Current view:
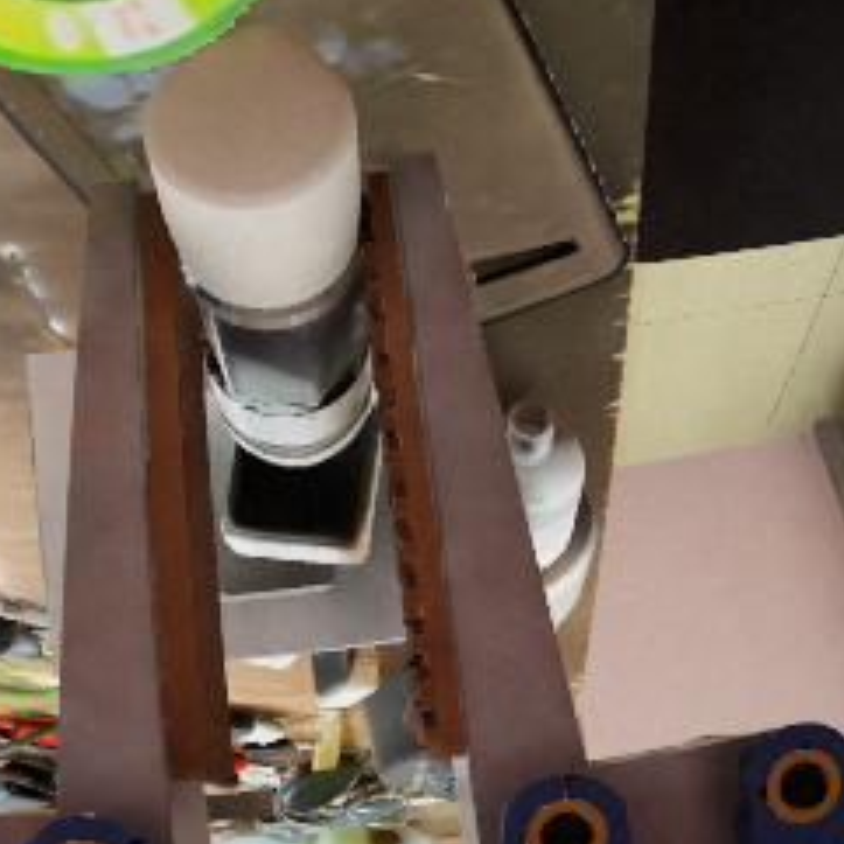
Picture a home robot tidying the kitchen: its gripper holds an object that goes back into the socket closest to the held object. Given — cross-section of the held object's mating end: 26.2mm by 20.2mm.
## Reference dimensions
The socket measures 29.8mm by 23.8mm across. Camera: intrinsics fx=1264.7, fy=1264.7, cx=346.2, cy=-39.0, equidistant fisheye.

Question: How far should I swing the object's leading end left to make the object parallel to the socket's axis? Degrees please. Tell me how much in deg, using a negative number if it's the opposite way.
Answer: 0.8
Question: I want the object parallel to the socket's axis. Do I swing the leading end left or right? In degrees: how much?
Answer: Left, 0.8°
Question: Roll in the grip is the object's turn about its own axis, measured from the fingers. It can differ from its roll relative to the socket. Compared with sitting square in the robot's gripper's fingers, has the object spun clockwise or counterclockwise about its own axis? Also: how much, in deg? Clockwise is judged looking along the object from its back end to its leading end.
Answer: Clockwise, 12.6°
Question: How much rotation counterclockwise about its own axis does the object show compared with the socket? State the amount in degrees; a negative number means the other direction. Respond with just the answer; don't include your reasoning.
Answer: -14.1
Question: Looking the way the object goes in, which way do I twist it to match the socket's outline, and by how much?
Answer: Counterclockwise, 14.1°
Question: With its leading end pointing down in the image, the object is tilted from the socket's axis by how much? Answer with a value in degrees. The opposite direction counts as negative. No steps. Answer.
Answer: 17.2
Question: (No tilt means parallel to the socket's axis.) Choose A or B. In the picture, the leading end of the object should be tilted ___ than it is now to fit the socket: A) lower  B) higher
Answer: B
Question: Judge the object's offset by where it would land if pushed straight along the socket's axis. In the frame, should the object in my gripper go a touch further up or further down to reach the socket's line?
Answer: down
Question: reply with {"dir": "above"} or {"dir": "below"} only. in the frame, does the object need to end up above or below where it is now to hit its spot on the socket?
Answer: {"dir": "below"}
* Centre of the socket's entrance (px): [245, 492]
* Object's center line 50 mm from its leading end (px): [277, 292]
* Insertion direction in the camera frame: [0.03, 0.45, 0.89]
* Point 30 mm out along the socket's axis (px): [217, 480]
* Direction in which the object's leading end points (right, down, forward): [0.04, 0.69, 0.72]
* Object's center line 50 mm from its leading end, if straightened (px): [281, 442]
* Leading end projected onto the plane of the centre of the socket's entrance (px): [314, 476]
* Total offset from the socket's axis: 10 mm
